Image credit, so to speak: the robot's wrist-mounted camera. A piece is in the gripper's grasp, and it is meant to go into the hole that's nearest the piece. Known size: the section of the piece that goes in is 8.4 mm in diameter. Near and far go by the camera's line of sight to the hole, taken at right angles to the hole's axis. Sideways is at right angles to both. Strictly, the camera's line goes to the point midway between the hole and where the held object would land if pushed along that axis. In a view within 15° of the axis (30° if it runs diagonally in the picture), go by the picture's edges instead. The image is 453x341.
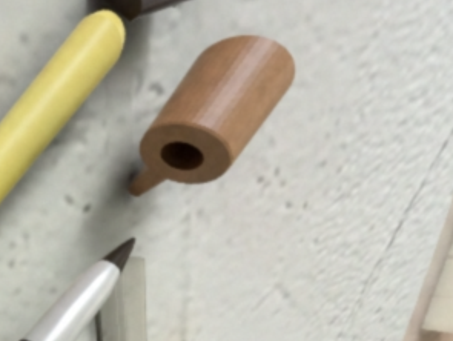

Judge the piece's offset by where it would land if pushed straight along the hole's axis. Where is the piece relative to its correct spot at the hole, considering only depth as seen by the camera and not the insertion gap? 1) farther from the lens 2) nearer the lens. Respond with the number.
2
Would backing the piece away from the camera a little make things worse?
No
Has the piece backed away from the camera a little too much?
No
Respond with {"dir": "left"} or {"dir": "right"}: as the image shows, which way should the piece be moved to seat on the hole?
{"dir": "left"}
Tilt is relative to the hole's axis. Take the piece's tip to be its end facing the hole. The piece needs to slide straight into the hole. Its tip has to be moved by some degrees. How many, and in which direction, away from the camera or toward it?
11.0 degrees, toward the camera.
